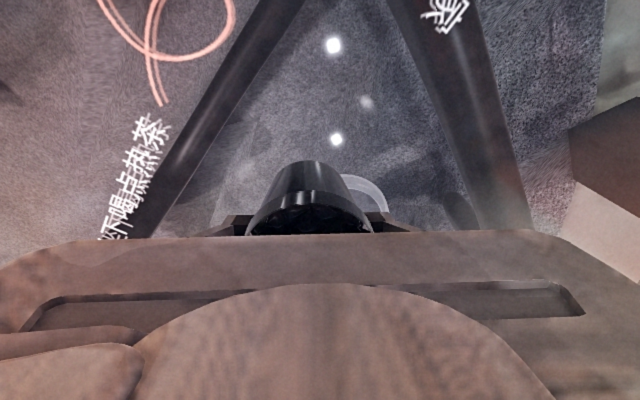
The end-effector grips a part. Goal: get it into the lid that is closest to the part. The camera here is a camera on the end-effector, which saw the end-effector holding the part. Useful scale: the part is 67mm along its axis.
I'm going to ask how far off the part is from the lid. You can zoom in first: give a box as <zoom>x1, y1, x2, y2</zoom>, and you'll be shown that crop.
<zoom>100, 60, 360, 320</zoom>
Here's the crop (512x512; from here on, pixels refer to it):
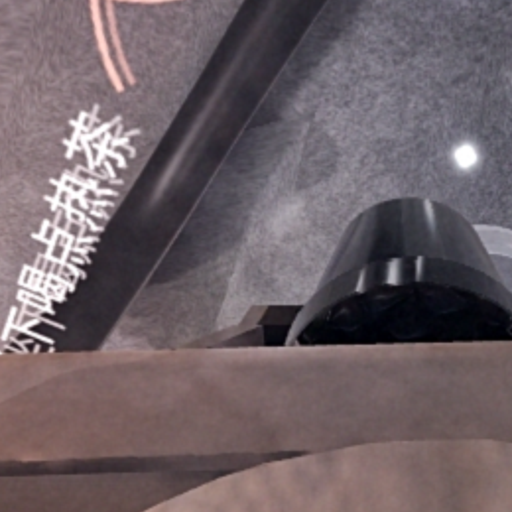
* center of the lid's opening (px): [477, 324]
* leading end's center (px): [409, 266]
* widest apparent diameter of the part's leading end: 150 px
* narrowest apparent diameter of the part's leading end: 132 px
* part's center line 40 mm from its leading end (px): [412, 335]
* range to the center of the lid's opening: 21.9 cm
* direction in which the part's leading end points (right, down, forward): [-0.05, -0.49, 0.87]
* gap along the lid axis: 4.1 mm
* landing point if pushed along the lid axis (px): [409, 260]
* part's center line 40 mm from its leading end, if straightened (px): [409, 337]
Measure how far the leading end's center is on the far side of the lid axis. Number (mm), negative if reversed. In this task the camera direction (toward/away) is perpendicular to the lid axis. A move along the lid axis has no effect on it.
-29.5
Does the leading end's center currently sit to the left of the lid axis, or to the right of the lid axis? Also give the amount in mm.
left, 21.8 mm
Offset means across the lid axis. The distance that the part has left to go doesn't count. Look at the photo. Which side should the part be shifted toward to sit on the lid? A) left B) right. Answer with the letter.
B
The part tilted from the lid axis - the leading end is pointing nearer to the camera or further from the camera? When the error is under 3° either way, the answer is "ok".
ok
